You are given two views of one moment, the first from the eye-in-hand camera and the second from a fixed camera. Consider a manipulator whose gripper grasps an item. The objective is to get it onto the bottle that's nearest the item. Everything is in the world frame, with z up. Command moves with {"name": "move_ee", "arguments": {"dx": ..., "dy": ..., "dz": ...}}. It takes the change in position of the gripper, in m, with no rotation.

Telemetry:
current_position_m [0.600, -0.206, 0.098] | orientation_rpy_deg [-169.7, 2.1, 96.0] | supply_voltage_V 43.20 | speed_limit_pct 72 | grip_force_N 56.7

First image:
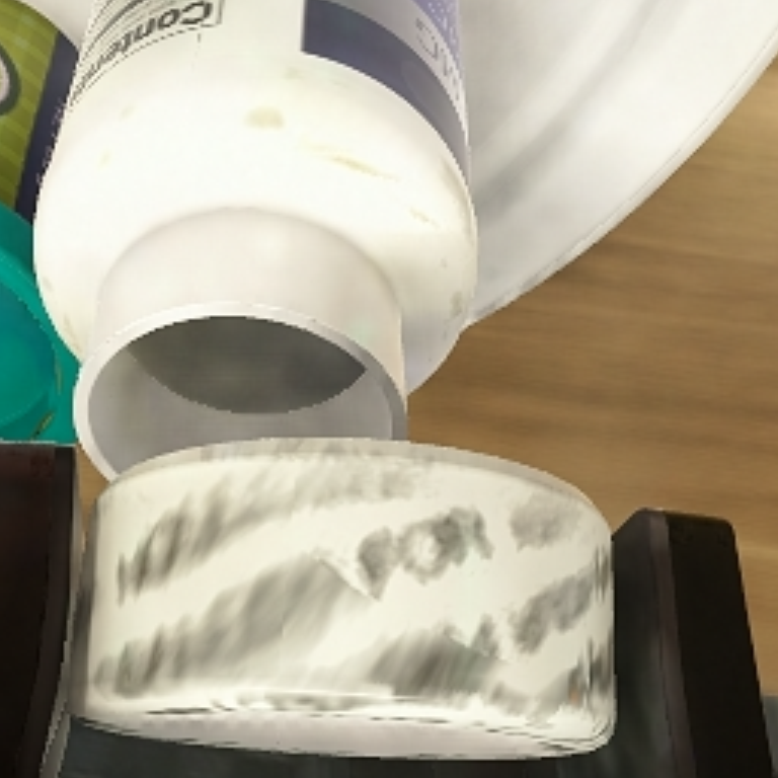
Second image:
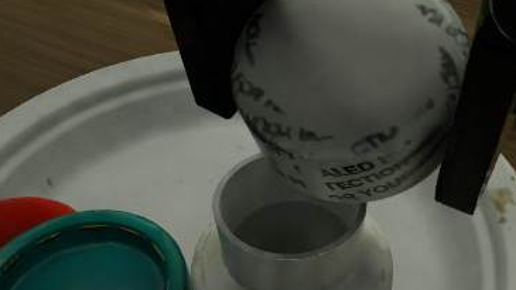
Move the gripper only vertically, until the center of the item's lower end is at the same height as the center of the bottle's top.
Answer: {"name": "move_ee", "arguments": {"dx": 0.000, "dy": 0.000, "dz": -0.017}}
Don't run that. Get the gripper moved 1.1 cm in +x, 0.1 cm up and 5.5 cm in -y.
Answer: {"name": "move_ee", "arguments": {"dx": 0.011, "dy": -0.055, "dz": 0.001}}
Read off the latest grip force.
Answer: 56.7 N
